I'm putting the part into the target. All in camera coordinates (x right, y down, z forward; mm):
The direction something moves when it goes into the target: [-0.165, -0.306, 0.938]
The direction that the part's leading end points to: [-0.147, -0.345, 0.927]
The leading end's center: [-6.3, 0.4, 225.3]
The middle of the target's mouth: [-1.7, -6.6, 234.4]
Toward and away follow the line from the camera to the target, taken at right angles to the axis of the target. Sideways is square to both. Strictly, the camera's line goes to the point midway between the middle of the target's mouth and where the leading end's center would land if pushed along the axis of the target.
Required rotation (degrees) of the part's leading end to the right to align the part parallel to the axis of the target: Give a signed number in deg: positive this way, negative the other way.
-2
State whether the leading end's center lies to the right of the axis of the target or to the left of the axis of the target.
Left
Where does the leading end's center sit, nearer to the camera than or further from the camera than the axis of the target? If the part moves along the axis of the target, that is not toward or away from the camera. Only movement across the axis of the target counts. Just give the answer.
Further
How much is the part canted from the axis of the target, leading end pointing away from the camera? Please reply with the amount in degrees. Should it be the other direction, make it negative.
-2
